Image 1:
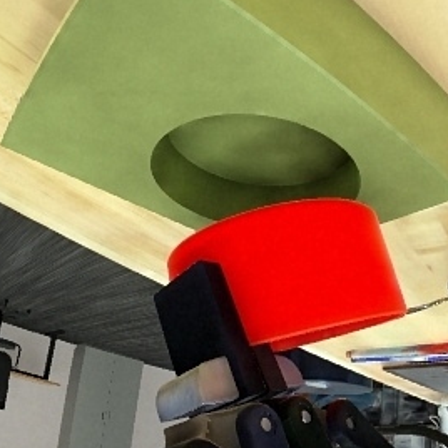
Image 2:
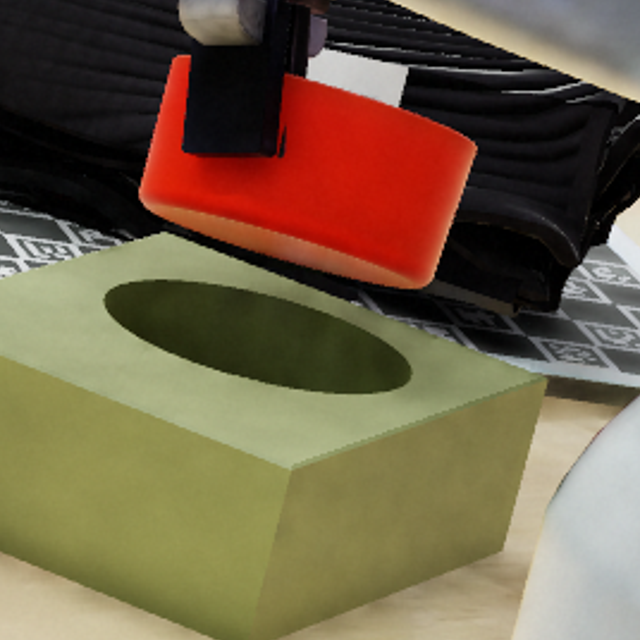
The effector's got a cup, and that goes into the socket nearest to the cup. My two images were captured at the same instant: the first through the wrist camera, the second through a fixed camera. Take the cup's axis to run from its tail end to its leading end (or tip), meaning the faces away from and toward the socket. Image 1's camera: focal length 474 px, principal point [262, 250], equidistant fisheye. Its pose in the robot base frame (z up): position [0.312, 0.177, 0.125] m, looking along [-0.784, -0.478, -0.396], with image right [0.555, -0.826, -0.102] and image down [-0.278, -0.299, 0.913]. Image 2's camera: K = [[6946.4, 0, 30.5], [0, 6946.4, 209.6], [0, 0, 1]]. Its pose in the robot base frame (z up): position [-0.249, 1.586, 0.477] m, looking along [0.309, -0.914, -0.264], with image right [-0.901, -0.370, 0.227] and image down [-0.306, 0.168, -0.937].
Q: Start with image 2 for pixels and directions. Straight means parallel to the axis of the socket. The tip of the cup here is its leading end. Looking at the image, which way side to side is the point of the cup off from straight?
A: Left

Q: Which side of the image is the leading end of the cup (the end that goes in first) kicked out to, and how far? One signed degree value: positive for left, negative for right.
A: 2°

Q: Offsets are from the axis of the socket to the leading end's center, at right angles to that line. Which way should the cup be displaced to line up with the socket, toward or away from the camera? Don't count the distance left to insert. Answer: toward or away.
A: toward

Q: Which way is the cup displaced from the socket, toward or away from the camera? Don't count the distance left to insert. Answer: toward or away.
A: away

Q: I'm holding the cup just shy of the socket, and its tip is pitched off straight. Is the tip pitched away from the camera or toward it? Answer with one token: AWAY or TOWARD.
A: TOWARD

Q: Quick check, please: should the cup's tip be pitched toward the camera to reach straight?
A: No

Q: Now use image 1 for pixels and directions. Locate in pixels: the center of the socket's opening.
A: [254, 182]

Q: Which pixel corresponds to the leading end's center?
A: [271, 239]

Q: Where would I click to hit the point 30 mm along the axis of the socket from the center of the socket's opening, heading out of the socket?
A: [244, 262]

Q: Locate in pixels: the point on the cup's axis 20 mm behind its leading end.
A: [285, 297]

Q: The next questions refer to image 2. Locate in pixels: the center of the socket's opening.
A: [257, 336]

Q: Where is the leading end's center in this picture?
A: [282, 247]

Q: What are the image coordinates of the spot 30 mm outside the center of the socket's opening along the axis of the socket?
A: [288, 214]

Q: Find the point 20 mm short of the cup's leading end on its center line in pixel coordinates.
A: [306, 164]

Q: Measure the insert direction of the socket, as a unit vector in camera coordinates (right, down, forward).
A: [-0.23, 0.94, 0.26]

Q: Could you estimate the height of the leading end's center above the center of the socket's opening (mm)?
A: 20

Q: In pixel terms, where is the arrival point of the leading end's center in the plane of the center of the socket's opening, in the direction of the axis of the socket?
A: [261, 327]

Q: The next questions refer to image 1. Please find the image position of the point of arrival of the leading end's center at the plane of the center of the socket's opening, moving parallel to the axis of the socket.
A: [276, 188]

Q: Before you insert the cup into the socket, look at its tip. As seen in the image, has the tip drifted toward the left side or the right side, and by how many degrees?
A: The left side, 19 degrees

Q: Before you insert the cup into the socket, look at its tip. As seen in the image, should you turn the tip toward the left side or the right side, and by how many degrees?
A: The right side, 19 degrees
